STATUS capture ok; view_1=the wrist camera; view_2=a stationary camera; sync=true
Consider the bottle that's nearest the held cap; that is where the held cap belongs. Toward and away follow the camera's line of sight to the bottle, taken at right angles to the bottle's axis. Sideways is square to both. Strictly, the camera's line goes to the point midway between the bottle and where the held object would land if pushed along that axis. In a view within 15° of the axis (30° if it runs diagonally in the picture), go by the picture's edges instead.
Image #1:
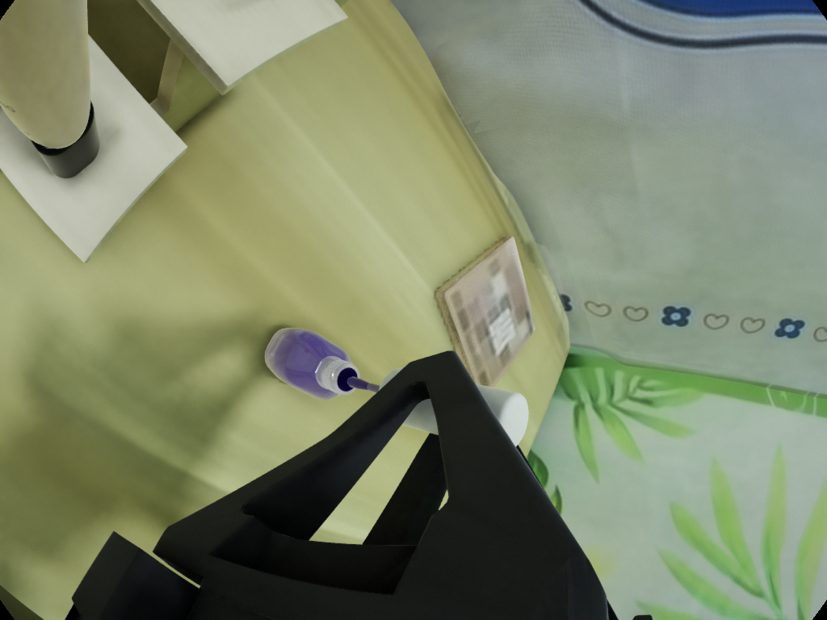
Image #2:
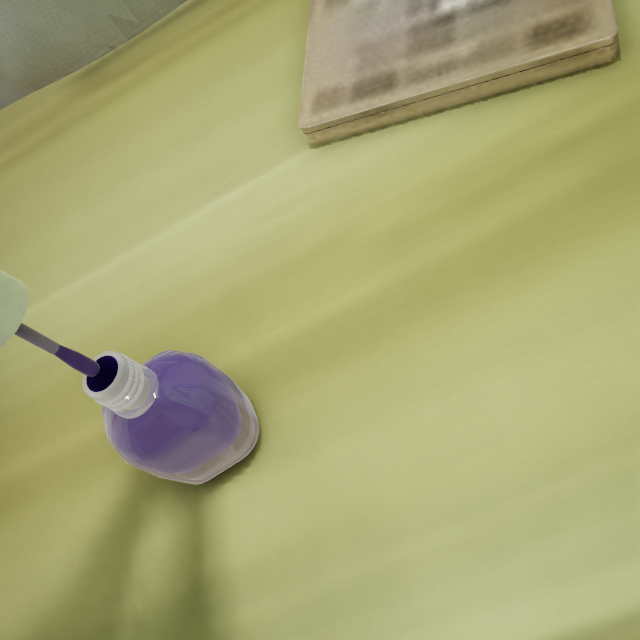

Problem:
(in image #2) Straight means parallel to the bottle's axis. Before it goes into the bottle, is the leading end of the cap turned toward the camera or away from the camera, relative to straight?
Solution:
toward
